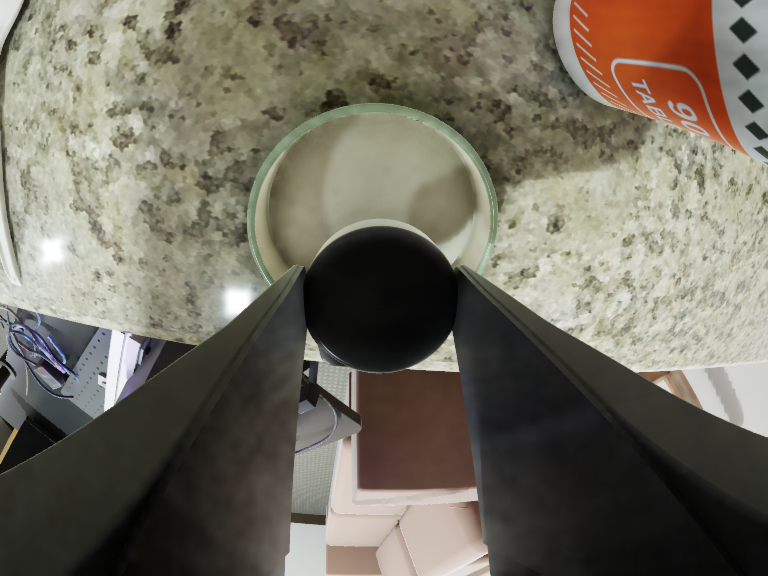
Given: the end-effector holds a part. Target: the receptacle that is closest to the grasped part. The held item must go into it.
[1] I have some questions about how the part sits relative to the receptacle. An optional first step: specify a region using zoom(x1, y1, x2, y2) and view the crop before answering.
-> zoom(130, 30, 600, 500)
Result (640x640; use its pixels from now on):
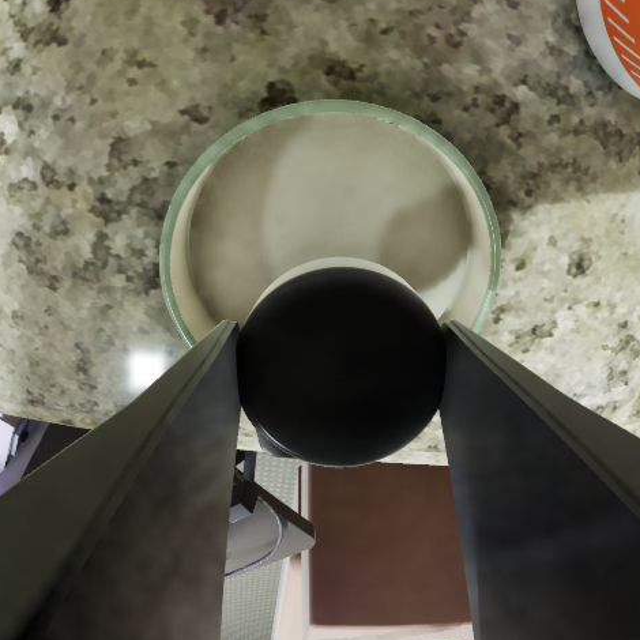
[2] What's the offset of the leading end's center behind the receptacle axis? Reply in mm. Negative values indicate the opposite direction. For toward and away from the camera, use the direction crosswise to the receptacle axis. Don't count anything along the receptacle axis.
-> 13
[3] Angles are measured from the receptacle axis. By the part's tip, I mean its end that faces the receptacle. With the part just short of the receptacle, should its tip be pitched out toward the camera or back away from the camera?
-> Out toward the camera
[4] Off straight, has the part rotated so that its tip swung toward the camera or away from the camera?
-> Away from the camera
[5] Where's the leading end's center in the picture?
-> [339, 352]
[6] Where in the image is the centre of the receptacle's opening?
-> [332, 281]
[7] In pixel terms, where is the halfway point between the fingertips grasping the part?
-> [334, 333]
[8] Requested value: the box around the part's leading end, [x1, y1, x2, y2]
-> [244, 256, 434, 435]
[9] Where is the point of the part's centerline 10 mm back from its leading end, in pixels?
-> [341, 370]
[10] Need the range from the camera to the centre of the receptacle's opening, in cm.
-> 9.9 cm
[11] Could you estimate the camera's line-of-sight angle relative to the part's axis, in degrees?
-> 21
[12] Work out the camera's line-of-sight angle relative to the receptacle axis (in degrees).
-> 26
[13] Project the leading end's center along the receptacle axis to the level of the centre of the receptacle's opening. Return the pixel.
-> [337, 333]
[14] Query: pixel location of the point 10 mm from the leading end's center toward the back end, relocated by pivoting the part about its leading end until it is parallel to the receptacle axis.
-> [342, 381]
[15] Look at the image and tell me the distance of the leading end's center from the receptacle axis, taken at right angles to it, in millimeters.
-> 13
